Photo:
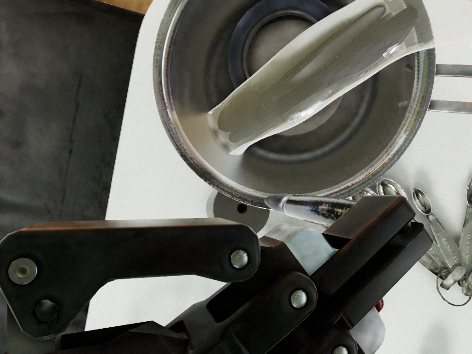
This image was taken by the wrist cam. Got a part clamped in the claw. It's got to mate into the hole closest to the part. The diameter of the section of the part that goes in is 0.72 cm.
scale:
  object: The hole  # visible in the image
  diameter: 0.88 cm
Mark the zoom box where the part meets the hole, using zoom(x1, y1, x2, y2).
zoom(200, 170, 300, 270)
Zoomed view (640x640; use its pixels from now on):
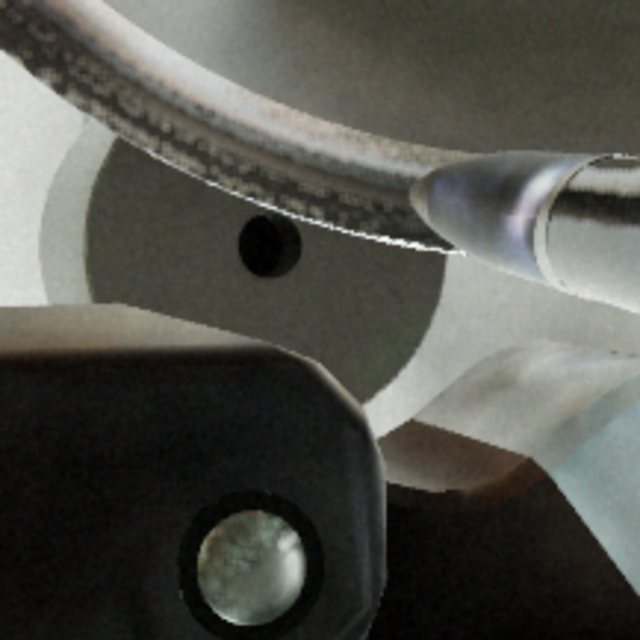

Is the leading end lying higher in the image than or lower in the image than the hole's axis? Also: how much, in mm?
Higher, 4.9 mm

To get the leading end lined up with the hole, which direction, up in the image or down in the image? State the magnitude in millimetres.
Down, 4.9 mm

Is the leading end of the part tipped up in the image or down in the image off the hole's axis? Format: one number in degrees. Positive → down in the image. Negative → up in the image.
-4

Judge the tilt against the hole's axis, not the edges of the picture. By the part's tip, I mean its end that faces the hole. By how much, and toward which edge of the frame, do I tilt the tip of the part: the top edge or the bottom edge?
4° toward the bottom edge

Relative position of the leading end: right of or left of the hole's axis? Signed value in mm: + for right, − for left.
-4.0

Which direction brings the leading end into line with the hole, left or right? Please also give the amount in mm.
Right, 4.0 mm

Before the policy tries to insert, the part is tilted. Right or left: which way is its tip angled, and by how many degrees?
Right, 2 degrees

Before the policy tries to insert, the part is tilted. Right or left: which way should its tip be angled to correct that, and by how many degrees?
Left, 2 degrees
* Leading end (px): (423, 194)
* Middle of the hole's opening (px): (270, 245)
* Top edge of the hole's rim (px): (270, 212)
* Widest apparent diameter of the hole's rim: 67 px
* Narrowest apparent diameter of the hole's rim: 64 px
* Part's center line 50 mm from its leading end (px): (600, 227)
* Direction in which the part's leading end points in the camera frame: [-0.21, 0.01, 0.98]
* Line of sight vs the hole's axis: 15°
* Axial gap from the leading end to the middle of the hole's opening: 75.3 mm
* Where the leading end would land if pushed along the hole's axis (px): (241, 208)
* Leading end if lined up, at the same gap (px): (460, 242)
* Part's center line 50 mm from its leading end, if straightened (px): (617, 180)
